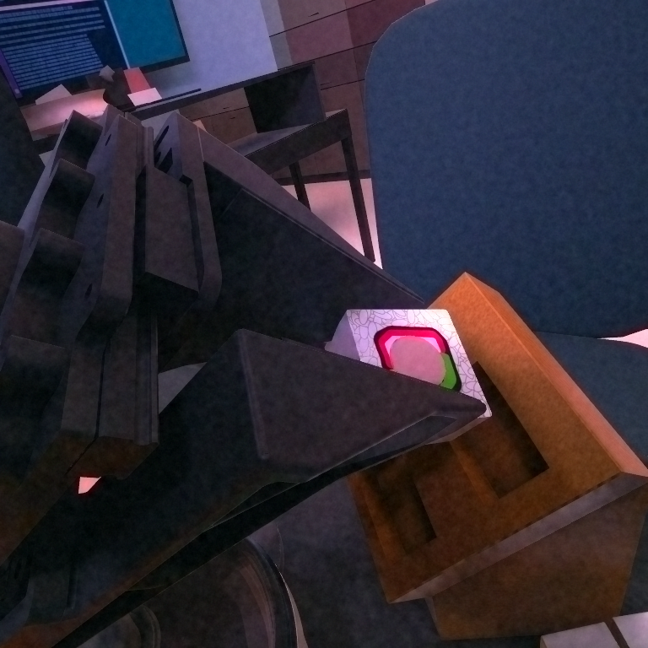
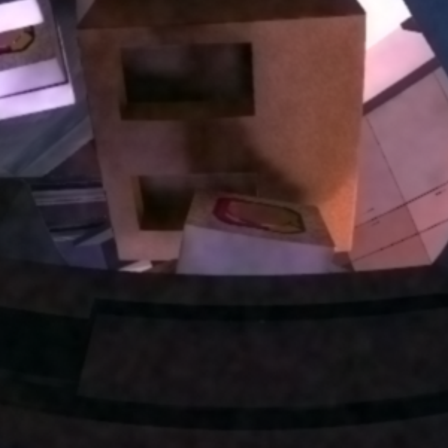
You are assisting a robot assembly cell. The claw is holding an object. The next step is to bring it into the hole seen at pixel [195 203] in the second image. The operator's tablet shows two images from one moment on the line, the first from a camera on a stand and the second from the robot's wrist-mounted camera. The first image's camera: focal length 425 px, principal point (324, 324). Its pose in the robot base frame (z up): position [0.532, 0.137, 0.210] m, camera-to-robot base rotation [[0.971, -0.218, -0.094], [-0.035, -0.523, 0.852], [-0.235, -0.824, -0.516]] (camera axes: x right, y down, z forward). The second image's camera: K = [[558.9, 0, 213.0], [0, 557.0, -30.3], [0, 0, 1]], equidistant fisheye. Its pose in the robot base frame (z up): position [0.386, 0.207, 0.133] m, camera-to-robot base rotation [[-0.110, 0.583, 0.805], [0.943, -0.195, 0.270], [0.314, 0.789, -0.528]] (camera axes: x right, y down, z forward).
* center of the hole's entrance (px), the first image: (481, 429)
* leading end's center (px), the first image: (449, 374)
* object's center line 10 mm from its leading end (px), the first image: (423, 376)
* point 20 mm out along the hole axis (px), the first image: (443, 421)
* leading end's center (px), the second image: (250, 229)
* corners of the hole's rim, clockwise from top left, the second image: (129, 174), (257, 171), (258, 228), (139, 231)
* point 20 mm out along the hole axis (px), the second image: (192, 246)
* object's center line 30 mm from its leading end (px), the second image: (252, 266)
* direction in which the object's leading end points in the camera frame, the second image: [0.05, 0.14, 0.99]
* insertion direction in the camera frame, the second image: [0.02, -0.26, 0.97]
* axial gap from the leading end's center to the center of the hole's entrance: 9 mm
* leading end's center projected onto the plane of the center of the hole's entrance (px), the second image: (250, 211)
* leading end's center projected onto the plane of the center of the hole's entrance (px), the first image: (464, 379)
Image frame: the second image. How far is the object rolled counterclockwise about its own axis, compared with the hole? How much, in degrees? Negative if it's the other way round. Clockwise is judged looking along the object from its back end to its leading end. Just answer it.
-13
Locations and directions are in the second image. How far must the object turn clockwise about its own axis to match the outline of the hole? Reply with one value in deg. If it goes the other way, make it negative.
-13
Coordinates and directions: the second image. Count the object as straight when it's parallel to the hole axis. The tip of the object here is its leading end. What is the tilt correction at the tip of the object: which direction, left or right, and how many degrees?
Left, 2°
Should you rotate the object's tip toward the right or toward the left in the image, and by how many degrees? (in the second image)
Toward the left, 2°
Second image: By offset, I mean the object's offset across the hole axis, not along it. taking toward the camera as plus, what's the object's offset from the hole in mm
-3 mm
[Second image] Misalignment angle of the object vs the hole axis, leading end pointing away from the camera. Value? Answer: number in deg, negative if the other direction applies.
23
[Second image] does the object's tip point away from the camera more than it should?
yes
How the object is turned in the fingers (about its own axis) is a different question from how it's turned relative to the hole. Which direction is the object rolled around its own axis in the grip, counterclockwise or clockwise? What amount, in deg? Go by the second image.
clockwise, 10 degrees
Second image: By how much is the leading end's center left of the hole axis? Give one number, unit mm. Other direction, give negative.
-17
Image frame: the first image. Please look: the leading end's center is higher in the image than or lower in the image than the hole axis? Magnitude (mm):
higher, 14 mm
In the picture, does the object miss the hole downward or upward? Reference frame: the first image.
It misses upward in the picture.
